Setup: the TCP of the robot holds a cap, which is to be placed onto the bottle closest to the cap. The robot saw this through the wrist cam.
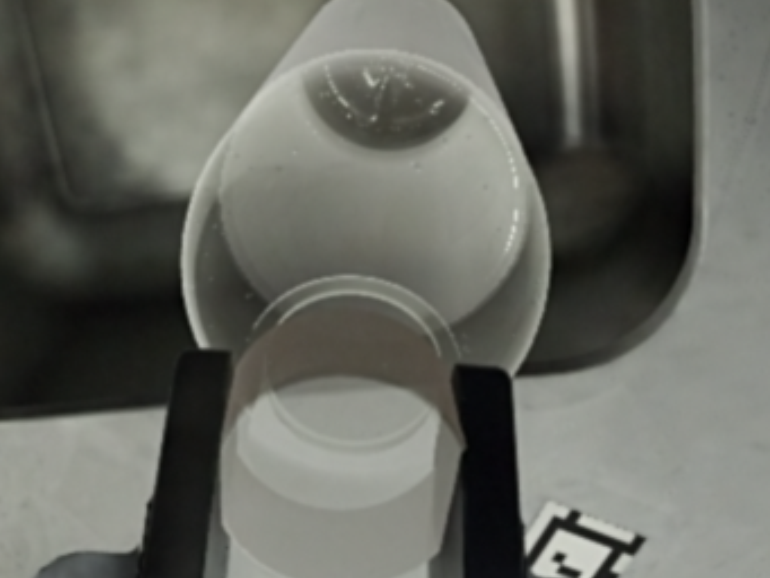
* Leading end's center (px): (341, 414)
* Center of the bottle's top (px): (350, 384)
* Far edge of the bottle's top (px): (338, 475)
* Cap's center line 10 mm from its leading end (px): (341, 455)
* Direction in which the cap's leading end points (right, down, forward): [0.00, -0.53, 0.85]
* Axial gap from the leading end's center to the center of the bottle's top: 0.018 m
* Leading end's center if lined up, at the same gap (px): (342, 452)
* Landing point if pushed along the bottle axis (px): (350, 349)

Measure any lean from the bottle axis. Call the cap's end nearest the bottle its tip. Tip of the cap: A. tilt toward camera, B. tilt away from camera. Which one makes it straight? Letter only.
A

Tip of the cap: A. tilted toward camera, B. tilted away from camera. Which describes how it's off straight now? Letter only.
B

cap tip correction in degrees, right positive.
4

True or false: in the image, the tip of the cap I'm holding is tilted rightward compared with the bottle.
False

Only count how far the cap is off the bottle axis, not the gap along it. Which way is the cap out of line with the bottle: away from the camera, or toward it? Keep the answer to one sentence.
It is out of line toward the camera.
